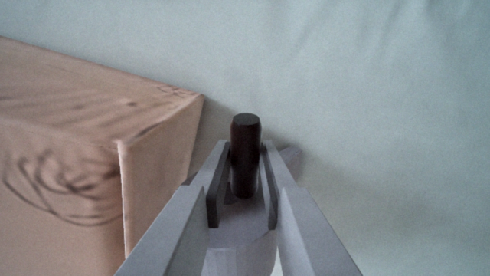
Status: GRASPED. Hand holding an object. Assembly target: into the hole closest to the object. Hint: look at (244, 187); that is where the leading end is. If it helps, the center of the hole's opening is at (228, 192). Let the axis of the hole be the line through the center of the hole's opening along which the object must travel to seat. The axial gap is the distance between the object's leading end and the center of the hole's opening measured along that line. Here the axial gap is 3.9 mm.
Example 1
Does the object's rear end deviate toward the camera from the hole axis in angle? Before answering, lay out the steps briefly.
Leading end at (244, 187)
30 mm back along its center line: (245, 148)
If it were straight, that would be at (244, 142)
The difference has a component of 4.9 px toward the camera
At about 0.83 px/mm, that's 4.9 / 0.83 = 5.9 mm
Its rear end leans asin(5.9 / 30) = 11° that way, so its leading end points away from the camera
Final answer: yes
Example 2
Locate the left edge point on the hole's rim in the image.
(211, 192)
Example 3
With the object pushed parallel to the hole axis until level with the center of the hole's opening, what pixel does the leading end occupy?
(244, 192)
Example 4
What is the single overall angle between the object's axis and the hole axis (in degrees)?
11 degrees
